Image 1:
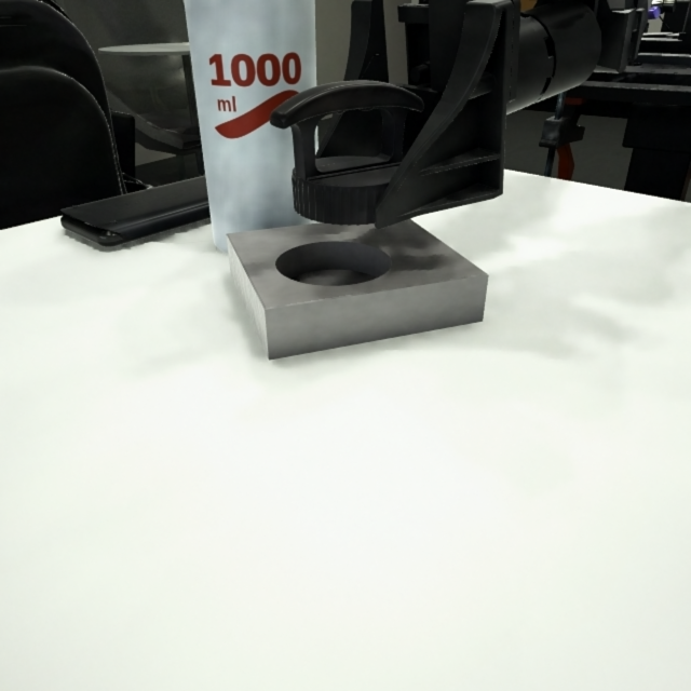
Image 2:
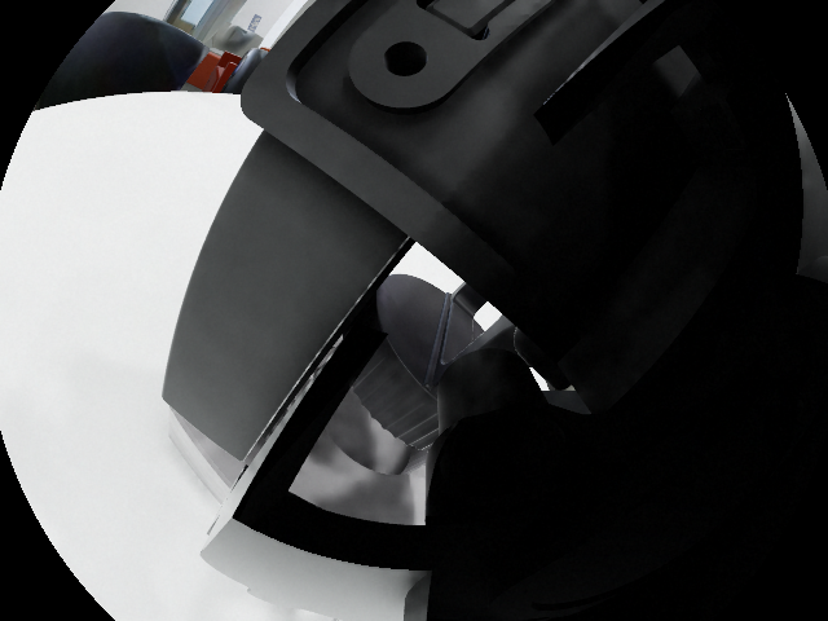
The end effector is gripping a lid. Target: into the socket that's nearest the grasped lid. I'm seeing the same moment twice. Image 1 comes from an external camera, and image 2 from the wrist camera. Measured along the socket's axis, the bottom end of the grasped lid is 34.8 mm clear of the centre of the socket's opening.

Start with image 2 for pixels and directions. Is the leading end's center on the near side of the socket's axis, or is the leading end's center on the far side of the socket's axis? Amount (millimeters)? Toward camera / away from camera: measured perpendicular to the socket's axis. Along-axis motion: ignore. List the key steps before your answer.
Image 2: leading end at [415, 374], socket at [380, 403]
Image 1: leading end at [350, 206], socket at [333, 261]
Let g be the gap along the axis, d the offset away from image 2's camera, and s the offset downward in image 2
s ≈ -0.4 mm
In image 2 it looks 18.1 mm out along the axis: 0.73 g + 0.68 d = 18.1
In image 1 it looks 10.6 mm across the axis (right is positive): -0.98 d - 0.19 s = 10.6
Solving: g = 34.8 mm, d = -10.7 mm
Answer: Near side, 10.7 mm
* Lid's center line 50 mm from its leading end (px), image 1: [350, 119]
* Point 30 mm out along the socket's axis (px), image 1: [332, 215]
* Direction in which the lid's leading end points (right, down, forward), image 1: [0.00, 0.86, 0.52]
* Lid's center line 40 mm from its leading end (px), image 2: [490, 309]
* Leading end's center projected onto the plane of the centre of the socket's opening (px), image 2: [368, 412]
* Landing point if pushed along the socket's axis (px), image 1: [350, 260]
